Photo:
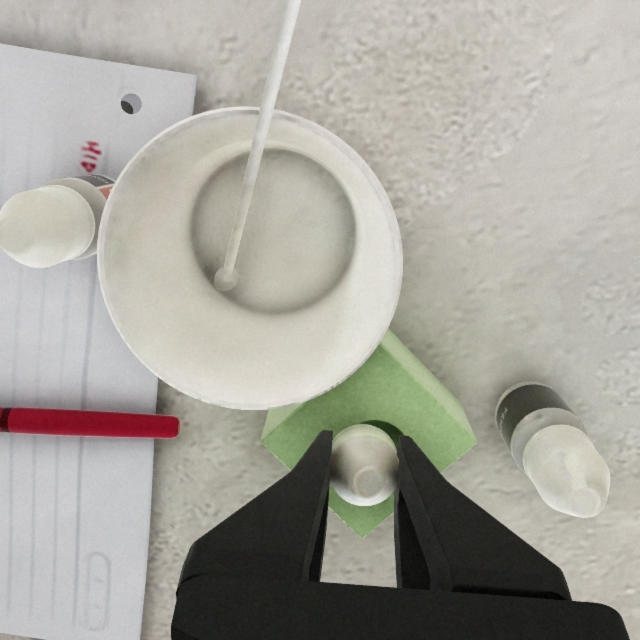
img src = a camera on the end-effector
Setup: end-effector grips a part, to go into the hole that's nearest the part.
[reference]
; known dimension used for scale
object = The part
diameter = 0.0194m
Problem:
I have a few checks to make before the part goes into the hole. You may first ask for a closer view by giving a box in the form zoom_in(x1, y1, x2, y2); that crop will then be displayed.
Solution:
zoom_in(260, 380, 420, 540)
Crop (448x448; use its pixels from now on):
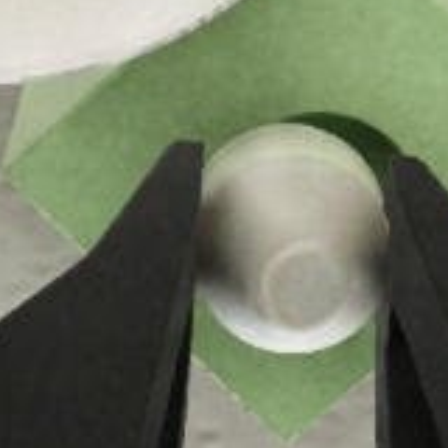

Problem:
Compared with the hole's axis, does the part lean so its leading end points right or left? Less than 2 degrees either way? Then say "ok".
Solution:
ok

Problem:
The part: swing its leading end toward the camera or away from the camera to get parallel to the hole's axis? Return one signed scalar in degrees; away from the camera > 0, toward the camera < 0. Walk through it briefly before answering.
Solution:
If it were straight, the part would be seen about 25° from end-on
It's seen about 12° from end-on
Its tail end leans 25 - 12 = 13° toward the camera, so its leading end points away from the camera
Final answer: -13
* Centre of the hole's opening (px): [319, 206]
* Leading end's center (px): [287, 220]
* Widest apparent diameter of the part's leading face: 196 px
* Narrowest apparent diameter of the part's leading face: 193 px
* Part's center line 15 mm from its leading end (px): [292, 254]
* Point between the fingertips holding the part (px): [291, 199]
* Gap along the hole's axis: 3.7 mm
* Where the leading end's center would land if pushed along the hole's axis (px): [286, 204]
